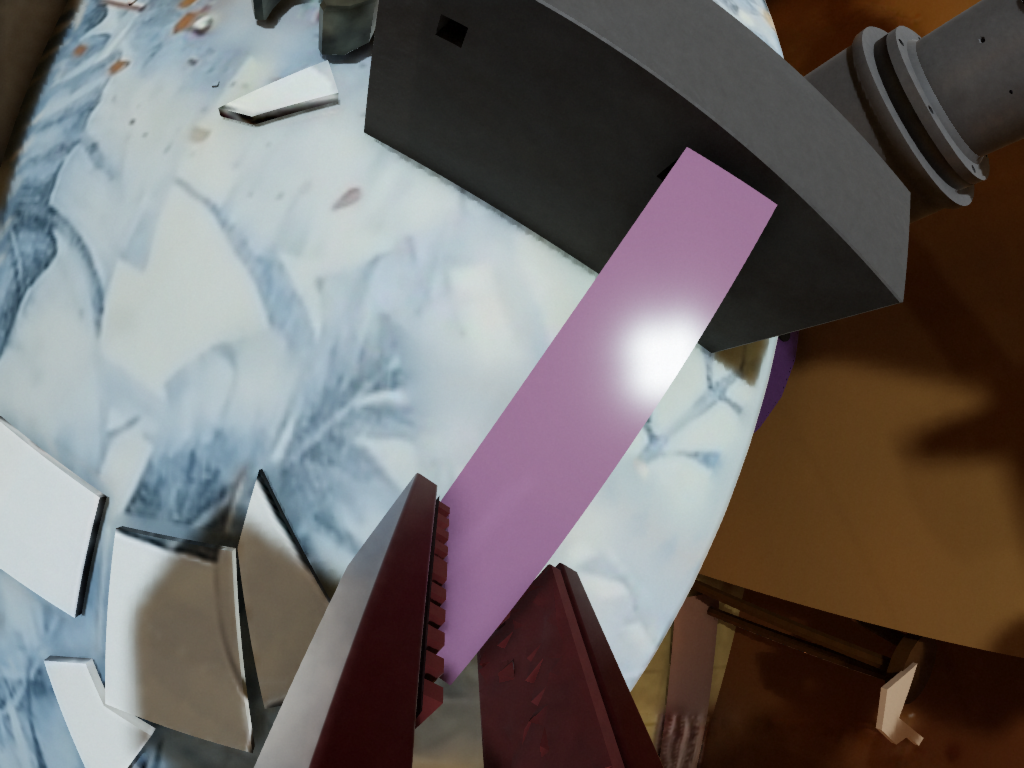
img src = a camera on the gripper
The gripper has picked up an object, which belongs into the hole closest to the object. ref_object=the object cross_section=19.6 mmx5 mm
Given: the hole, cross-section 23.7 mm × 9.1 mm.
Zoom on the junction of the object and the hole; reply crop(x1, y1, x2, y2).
crop(394, 0, 1024, 630)
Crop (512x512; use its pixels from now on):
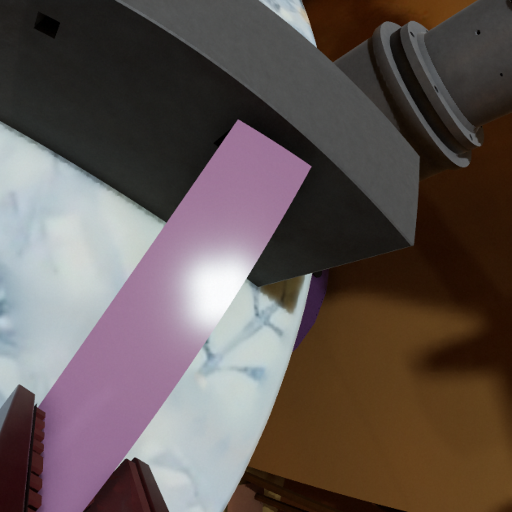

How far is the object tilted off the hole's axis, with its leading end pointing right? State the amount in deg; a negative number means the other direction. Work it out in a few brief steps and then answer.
Leading end at (272, 147)
50 mm back along its center line: (153, 329)
If it were straight, that would be at (196, 343)
The difference has a component of 46.3 px left
At about 5.26 px/mm, that's 46.3 / 5.26 = 8.8 mm
Its tail end leans asin(8.8 / 50) = 10° that way, so its leading end points right
Answer: 10

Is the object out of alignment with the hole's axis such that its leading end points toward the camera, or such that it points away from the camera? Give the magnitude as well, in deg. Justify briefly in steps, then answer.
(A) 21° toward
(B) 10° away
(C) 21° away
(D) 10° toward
If it were straight, the object would be seen about 46° from end-on
It's seen about 56° from end-on
Its tail end leans 56 - 46 = 10° away from the camera, so its leading end points toward the camera
Answer: D

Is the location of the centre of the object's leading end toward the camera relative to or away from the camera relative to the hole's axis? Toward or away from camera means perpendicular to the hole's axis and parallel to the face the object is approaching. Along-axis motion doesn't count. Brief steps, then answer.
Leading end at (272, 147), hole at (256, 162)
Gap along the axis ≈ 6.6 mm
Pushed straight in, it lands at (278, 129)
Its miss has a component of 38.9 px toward the camera
Scale that way ≈ 2.65 px/mm
Offset = 38.9 / 2.65 = 14.7 mm
Answer: Toward

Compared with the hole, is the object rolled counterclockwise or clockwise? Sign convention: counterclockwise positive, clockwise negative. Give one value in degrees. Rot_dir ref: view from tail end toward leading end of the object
20

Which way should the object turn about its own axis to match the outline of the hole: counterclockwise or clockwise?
Clockwise

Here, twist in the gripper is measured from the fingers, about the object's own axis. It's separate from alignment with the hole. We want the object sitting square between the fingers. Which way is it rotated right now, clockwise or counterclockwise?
Right now it's rotated counterclockwise, by 20°.
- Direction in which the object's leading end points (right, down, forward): [0.57, -0.82, 0.04]
